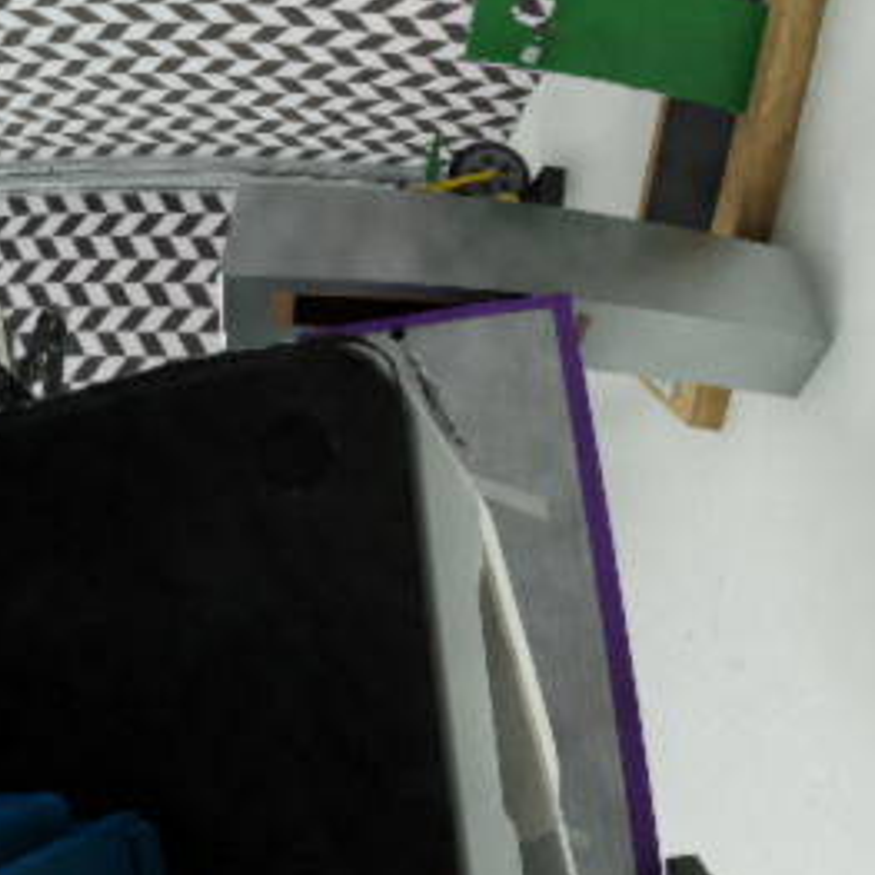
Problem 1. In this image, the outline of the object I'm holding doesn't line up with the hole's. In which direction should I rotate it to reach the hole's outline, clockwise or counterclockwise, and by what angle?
Clockwise, 17.7°.

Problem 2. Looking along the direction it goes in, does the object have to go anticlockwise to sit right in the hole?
No

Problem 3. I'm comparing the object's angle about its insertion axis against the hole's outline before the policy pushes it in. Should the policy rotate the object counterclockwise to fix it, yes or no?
No.

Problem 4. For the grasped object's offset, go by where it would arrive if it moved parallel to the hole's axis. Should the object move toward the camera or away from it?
away

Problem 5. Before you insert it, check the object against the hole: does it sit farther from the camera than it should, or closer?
Closer

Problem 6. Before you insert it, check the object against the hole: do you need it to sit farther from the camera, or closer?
Farther

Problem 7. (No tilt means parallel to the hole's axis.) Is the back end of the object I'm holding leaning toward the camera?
No.
